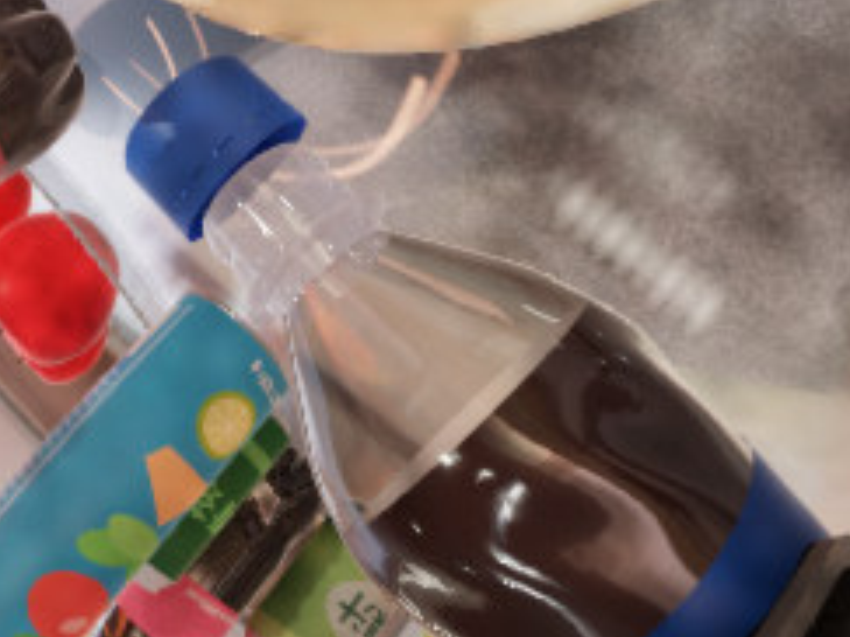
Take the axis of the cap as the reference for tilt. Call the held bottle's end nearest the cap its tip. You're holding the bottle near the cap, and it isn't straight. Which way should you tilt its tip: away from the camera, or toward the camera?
toward

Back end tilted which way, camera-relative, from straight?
Toward the camera.

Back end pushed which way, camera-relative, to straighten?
Away from the camera.

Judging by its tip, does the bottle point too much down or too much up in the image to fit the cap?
up

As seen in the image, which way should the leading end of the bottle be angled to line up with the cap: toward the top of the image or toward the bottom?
bottom

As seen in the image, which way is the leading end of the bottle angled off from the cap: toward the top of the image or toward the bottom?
top
